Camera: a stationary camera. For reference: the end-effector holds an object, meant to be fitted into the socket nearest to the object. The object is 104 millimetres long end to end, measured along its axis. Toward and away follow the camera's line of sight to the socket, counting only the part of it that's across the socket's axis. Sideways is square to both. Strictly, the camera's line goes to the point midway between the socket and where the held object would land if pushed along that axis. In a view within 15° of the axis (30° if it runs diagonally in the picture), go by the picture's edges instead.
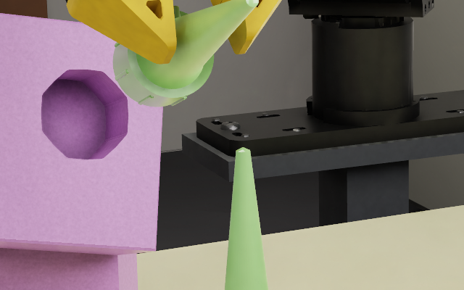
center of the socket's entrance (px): (85, 114)
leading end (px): (154, 64)
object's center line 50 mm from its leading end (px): (197, 36)
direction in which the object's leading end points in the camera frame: [-0.31, 0.13, 0.94]
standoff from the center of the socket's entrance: 88.6 mm
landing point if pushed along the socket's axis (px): (81, 95)
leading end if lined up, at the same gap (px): (159, 86)
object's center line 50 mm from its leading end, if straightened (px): (206, 42)
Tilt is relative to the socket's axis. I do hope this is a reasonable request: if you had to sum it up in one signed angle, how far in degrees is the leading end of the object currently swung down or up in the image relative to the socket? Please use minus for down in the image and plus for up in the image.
-3°
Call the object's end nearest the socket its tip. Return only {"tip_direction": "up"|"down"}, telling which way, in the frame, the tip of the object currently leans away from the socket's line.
{"tip_direction": "down"}
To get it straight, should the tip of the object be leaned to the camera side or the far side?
Lean it 2° to the camera side.
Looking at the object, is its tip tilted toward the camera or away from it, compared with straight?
away
